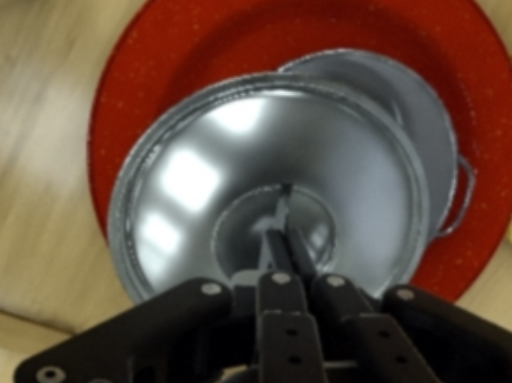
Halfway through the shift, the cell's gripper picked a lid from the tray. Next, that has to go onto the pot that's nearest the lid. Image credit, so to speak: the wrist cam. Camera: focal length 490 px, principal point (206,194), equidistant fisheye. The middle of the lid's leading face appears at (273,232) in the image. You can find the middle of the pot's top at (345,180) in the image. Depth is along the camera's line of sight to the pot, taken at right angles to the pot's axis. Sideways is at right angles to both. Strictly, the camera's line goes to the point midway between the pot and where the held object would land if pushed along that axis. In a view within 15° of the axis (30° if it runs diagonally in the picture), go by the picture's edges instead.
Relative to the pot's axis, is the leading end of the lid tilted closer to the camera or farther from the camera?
Closer
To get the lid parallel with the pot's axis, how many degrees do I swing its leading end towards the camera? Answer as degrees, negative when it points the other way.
-6
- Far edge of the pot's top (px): (393,277)
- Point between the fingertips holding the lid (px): (277,252)
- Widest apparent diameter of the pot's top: 252 px
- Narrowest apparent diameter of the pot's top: 235 px
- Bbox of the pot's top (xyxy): [215, 49, 459, 293]
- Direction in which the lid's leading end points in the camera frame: [-0.01, -0.41, 0.91]
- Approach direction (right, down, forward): [0.02, -0.32, 0.95]
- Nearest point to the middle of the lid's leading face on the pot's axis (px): (374,215)
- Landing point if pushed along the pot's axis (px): (262,194)
